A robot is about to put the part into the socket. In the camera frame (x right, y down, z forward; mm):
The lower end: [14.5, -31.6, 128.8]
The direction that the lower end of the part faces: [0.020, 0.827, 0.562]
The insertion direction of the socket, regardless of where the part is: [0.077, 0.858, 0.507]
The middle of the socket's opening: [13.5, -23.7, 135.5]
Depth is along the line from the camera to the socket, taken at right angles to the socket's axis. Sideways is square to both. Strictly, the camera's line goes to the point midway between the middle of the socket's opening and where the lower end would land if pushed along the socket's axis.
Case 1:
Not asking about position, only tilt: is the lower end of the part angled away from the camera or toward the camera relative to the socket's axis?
Away
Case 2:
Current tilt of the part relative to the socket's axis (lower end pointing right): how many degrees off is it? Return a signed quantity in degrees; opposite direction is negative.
-3.5
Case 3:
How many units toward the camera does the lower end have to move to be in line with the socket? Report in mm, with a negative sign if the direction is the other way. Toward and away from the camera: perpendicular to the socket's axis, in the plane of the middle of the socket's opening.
-1.5
